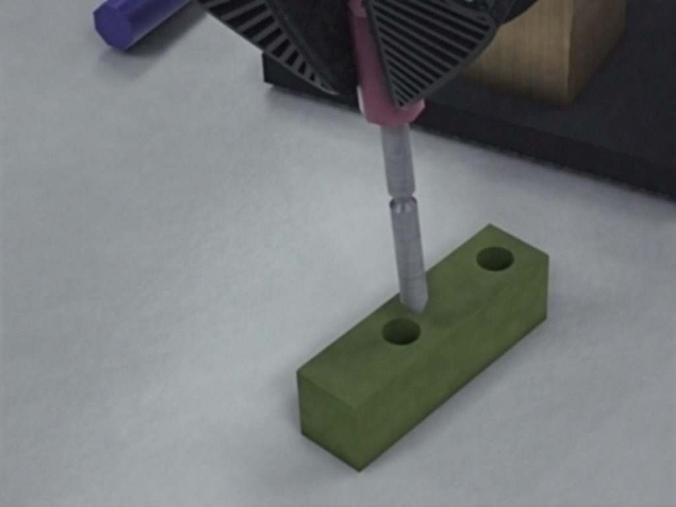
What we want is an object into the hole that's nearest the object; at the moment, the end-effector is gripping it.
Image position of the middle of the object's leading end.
(415, 309)
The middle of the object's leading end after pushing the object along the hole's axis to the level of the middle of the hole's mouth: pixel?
(416, 332)
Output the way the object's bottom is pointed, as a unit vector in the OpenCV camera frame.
[0.11, 0.75, 0.65]
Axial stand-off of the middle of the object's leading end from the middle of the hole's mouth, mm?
6.7 mm
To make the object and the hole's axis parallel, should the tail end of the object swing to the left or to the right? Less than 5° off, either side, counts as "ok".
ok
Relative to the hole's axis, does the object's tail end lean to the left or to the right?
left
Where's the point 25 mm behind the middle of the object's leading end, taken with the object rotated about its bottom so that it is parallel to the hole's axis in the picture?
(413, 222)
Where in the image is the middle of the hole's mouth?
(401, 331)
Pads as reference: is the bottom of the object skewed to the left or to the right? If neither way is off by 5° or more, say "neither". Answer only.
neither
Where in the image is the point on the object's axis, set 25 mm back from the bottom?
(405, 223)
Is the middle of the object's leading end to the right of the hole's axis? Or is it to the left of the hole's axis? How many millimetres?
3.3 mm right
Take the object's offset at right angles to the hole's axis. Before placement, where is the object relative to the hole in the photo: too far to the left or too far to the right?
It's too far to the right.
